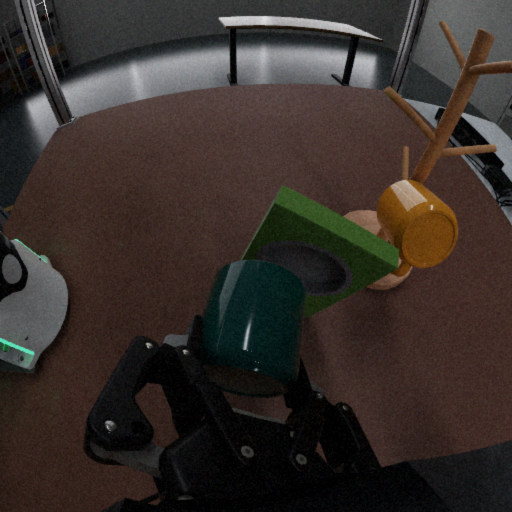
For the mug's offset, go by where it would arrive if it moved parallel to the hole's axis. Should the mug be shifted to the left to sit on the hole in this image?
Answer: No
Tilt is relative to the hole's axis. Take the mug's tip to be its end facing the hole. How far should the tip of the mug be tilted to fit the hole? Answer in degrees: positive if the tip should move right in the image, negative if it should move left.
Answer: +8°
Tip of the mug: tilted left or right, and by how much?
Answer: Left by 8°
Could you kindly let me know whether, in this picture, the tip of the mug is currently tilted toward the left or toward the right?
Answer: The tip is tilted toward the left.
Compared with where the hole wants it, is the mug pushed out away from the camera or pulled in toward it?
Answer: Pulled in
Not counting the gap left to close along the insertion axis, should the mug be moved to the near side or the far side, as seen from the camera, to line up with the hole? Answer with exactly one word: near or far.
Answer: far
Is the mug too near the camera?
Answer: Yes
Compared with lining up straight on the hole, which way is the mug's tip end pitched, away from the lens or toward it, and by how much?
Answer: Away from the lens, 14°
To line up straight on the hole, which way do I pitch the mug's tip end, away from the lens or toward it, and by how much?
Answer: Toward the lens, 14°
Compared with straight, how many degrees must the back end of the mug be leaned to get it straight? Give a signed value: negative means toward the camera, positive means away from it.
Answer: +14°
